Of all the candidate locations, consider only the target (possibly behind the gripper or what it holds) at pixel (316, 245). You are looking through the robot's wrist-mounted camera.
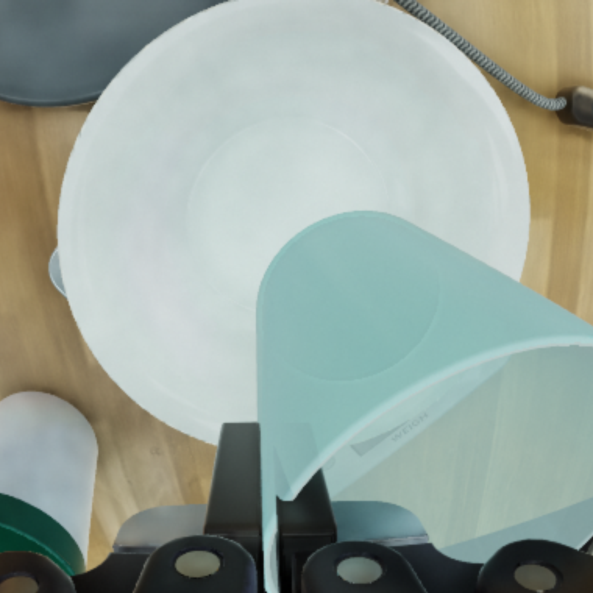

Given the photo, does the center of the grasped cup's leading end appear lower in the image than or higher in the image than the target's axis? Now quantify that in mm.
Lower, 14 mm
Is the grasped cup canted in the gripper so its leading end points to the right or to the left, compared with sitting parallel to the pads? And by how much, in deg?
Left, 7°
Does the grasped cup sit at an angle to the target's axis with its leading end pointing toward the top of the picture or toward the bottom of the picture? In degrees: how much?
Up, 8°
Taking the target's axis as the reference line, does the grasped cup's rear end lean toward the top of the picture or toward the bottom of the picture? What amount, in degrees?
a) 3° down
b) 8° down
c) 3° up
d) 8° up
b
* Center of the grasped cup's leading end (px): (353, 302)
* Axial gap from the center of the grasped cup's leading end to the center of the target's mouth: 17 mm
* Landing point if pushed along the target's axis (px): (337, 285)
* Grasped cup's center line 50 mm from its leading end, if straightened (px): (423, 384)
